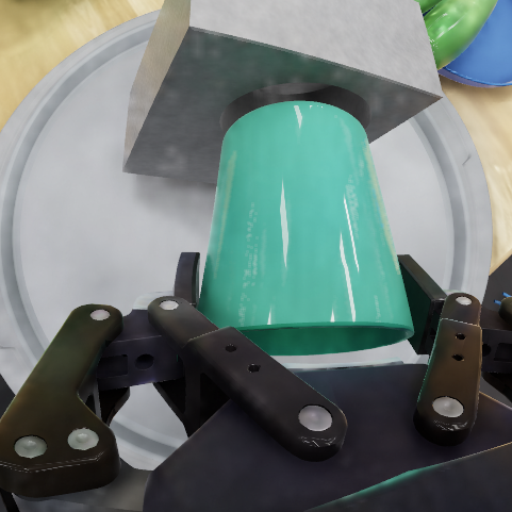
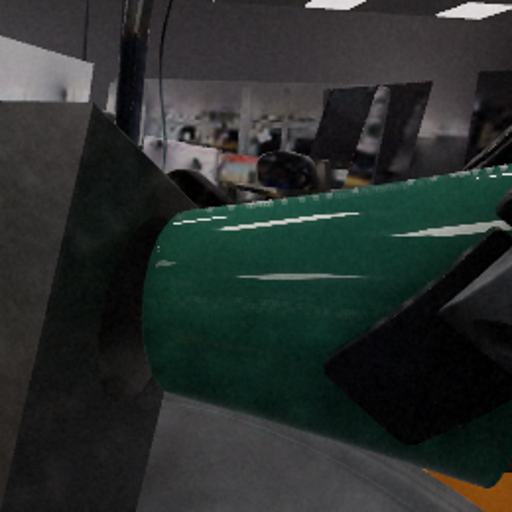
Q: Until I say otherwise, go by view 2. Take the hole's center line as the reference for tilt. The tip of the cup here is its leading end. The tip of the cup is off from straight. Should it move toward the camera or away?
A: toward
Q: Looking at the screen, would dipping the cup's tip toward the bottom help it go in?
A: No
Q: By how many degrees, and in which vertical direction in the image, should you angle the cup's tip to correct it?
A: 6.4° up
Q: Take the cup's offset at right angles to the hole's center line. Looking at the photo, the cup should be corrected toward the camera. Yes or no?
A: No
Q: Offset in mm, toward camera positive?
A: 4.2 mm
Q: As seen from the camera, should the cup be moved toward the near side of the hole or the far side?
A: far
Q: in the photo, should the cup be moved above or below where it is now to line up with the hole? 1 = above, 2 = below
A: 2
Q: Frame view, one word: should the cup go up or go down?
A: down
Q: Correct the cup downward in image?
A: Yes
